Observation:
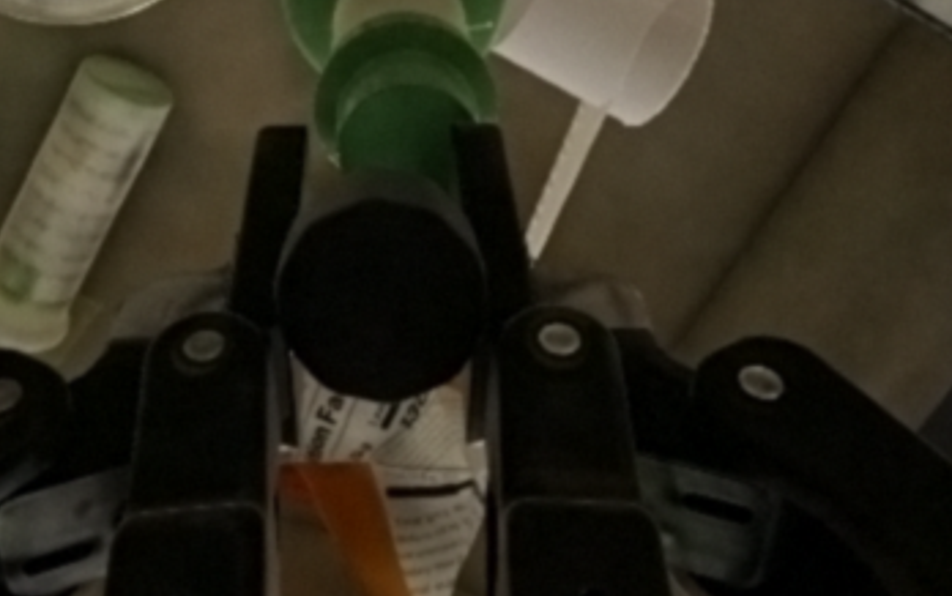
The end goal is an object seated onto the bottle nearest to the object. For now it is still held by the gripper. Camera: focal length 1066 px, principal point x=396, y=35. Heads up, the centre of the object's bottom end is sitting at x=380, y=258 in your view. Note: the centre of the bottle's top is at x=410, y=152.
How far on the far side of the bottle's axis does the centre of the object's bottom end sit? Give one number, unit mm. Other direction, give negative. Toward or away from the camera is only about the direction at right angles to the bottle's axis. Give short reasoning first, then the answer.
Leading end at x=380, y=258, bottle at x=410, y=152
Gap along the axis ≈ 23.4 mm
Pushed straight on, it lands at x=379, y=172
Its miss has a component of 18.7 px further from the camera
Scale that way ≈ 6.62 px/mm
Offset = 18.7 / 6.62 = 2.8 mm
=> +2.8

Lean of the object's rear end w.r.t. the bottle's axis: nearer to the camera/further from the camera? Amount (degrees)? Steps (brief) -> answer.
Leading end at x=380, y=258
10 mm back along its center line: x=380, y=289
If it were straight, that would be at x=381, y=305
The difference has a component of 14.7 px nearer to the camera
At about 8.07 px/mm, that's 14.7 / 8.07 = 1.8 mm
Its rear end leans asin(1.8 / 10) = 10° that way, so its leading end points further from the camera
=> nearer, 10°

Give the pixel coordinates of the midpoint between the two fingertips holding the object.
x=378, y=178

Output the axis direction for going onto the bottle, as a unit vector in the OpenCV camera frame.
[-0.02, -0.31, 0.95]

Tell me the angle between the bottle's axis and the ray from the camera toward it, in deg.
24°

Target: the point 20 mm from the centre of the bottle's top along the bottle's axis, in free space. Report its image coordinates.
x=415, y=221

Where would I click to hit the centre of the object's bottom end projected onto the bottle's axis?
x=417, y=235
